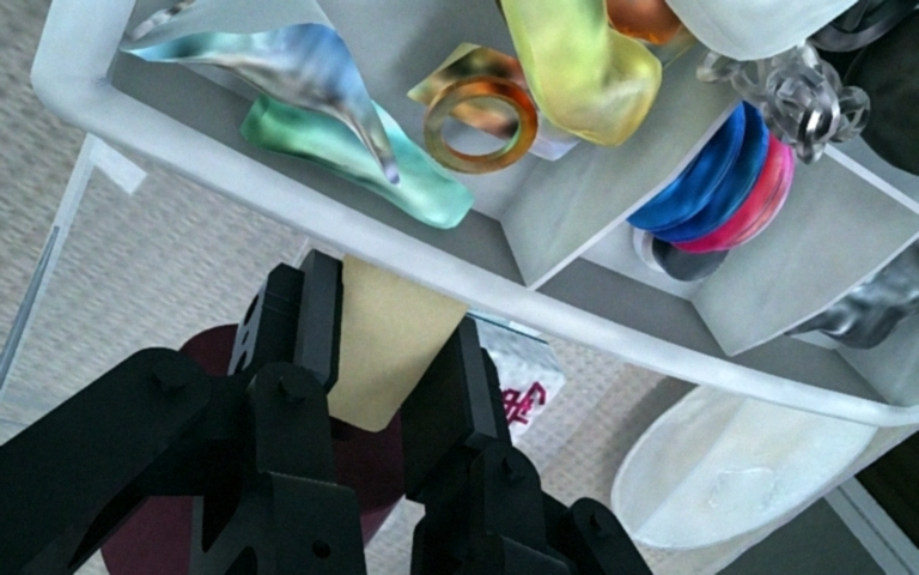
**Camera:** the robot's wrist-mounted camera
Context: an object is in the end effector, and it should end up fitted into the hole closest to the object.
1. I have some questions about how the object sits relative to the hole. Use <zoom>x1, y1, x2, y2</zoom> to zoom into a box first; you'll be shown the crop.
<zoom>90, 185, 480, 575</zoom>
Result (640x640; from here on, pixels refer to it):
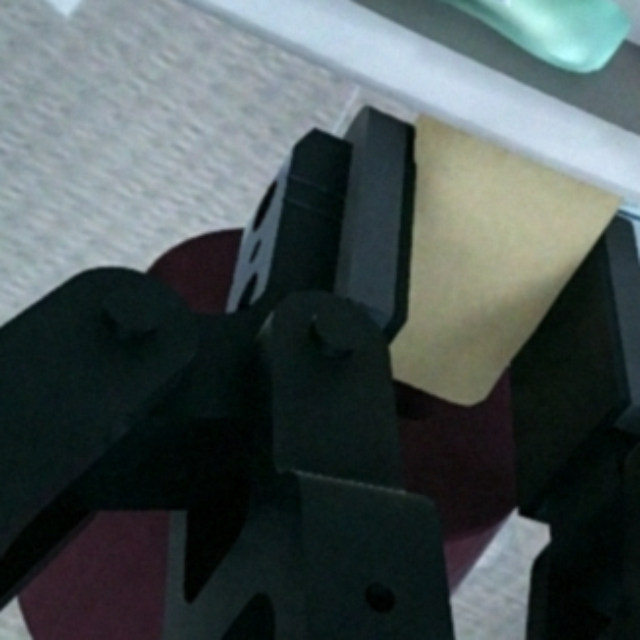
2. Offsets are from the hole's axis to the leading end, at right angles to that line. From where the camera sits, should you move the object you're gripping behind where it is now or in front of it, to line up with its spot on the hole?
Behind
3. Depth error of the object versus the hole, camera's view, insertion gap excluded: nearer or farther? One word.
nearer
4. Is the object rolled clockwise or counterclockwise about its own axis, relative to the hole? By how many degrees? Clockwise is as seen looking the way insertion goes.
Clockwise, 9.3 degrees
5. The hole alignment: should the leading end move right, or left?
Left
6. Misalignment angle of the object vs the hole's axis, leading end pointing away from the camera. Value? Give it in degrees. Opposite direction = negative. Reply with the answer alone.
0.4
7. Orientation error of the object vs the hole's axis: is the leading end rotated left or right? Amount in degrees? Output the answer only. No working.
Left, 1.1 degrees
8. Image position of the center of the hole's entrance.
(349, 367)
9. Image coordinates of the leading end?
(396, 348)
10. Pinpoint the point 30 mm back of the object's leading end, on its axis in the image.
(507, 178)
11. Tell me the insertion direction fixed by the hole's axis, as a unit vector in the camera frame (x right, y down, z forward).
[-0.51, 0.77, 0.38]
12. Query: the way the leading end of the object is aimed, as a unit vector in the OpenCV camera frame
[-0.52, 0.76, 0.39]
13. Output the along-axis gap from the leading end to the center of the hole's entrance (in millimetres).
13.5 mm
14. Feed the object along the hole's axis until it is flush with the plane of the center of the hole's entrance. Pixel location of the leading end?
(352, 419)
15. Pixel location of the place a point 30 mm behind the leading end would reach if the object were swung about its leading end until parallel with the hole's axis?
(504, 175)
